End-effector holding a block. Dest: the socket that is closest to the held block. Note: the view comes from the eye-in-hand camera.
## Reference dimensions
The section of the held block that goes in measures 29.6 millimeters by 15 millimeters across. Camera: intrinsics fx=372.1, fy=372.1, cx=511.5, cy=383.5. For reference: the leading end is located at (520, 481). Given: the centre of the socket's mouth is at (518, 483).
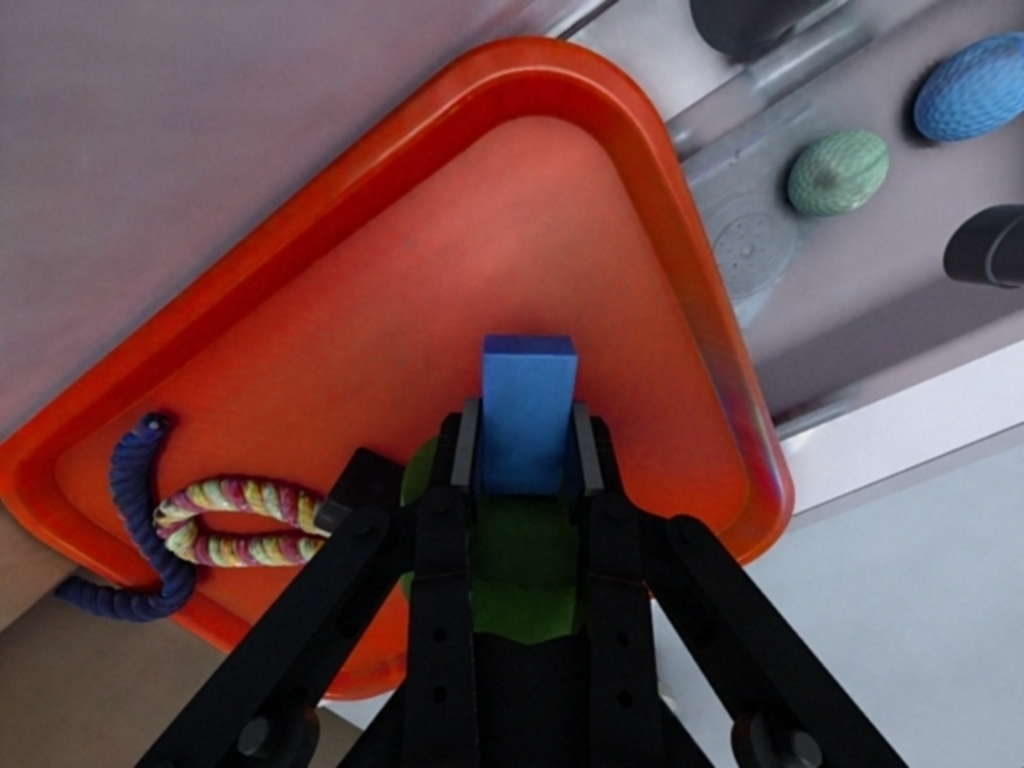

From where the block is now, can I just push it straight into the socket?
Not yet. Swing the block's tail end 7.6° to the right and 6.0° further from the camera, pivoting on its leading end. Shift the block 2 mm further from the camera. Then push it straight in.
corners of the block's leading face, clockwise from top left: (485, 467), (555, 469), (559, 496), (483, 494)
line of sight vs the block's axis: 44.4°
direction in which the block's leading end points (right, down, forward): [-0.03, 0.86, 0.51]
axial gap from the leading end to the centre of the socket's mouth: 3 mm
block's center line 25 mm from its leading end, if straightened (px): (533, 430)
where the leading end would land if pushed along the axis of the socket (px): (519, 487)
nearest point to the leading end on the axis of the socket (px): (520, 477)
